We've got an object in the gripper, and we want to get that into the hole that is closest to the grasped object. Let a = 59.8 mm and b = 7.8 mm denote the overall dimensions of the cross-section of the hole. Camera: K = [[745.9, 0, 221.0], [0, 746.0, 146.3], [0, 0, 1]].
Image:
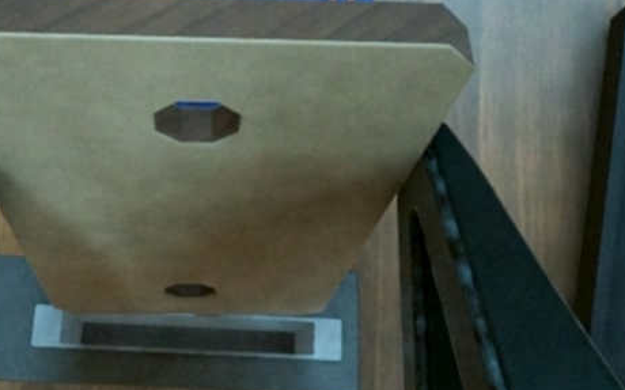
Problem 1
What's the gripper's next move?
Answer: Swing the object's upper end 10 deg toward the bottom of the picture, pivoting on its bottom. Roll it 2 deg clockwise, as seen from its upper end. Move the object 5.8 mm toward the bottom of the picture. Then guide it straight in.
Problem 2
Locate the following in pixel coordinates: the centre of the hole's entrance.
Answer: [188, 332]
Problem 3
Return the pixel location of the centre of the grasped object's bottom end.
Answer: [189, 301]
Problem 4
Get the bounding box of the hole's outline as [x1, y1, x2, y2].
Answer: [59, 309, 314, 355]
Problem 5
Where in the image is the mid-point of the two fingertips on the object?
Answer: [195, 143]
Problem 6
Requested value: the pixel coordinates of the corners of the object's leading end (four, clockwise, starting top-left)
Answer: [70, 286], [307, 289], [309, 316], [67, 313]
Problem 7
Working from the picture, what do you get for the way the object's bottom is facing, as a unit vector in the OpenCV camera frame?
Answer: [-0.05, 0.46, 0.88]
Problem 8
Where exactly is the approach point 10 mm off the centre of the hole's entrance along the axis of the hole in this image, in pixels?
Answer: [188, 329]
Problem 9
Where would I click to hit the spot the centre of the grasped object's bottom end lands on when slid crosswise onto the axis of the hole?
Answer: [188, 328]
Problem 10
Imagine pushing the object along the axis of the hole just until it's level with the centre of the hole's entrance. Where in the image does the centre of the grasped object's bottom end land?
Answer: [189, 307]
